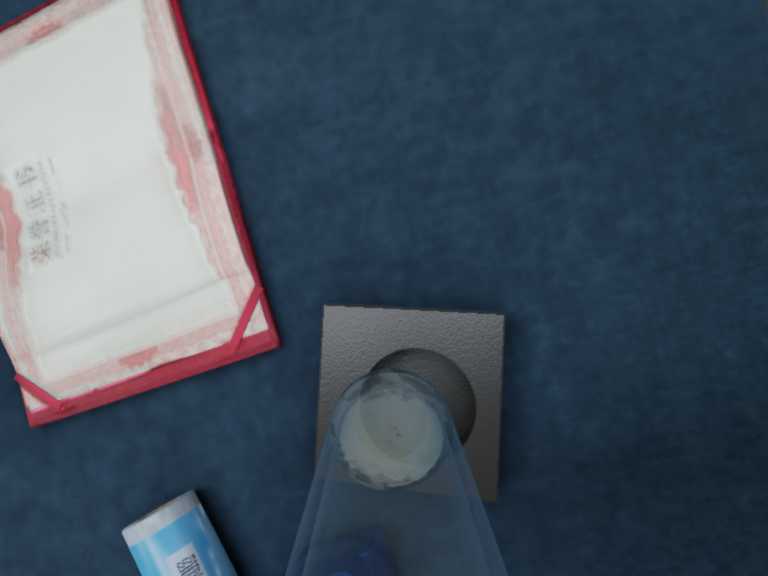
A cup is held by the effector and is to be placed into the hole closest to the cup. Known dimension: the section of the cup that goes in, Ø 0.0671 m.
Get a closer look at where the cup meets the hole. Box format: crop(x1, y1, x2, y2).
crop(180, 236, 520, 576)
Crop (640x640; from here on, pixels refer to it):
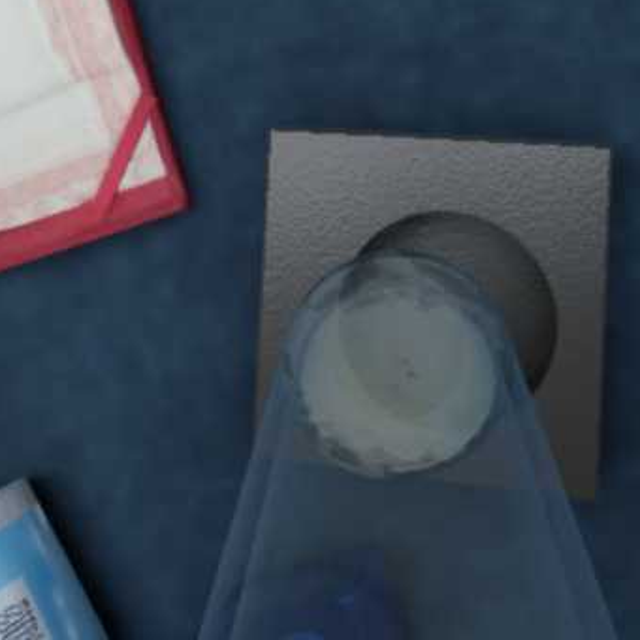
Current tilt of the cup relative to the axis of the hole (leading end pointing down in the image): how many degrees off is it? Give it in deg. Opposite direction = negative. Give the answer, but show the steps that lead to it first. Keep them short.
Leading end at (397, 355)
50 mm back along its center line: (401, 439)
If it were straight, that would be at (359, 410)
The difference has a component of 28.1 px down in the image
At about 4.13 px/mm, that's 28.1 / 4.13 = 6.8 mm
Its back end leans asin(6.8 / 50) = 8° that way, so its leading end points up in the image
Answer: -8
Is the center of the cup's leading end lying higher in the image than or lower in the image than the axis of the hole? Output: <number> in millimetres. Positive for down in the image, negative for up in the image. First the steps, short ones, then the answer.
Leading end at (397, 355), hole at (444, 321)
Gap along the axis ≈ 17.8 mm
Pushed straight in, it lands at (407, 341)
Its miss has a component of 21.8 px down in the image
Scale that way ≈ 3.16 px/mm
Offset = 21.8 / 3.16 = 6.9 mm
Answer: 6.9
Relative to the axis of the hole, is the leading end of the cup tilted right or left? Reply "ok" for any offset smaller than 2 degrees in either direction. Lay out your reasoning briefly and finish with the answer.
Leading end at (397, 355)
50 mm back along its center line: (401, 439)
If it were straight, that would be at (359, 410)
The difference has a component of 40.5 px right
At about 4.03 px/mm, that's 40.5 / 4.03 = 10.0 mm
Its back end leans asin(10.0 / 50) = 12° that way, so its leading end points left
Answer: Left
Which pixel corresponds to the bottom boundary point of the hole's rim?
(445, 432)
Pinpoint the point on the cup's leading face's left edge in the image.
(286, 359)
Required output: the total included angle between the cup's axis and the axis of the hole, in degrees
14
